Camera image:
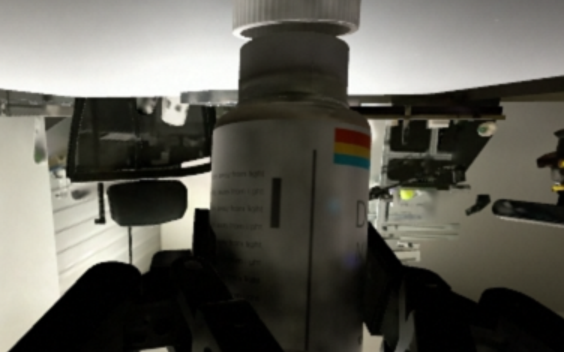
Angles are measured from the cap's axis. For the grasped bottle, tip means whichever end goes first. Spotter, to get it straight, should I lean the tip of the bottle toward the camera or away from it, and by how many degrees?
Toward the camera, 12°
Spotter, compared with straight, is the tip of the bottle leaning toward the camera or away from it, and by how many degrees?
Away from the camera, 12°
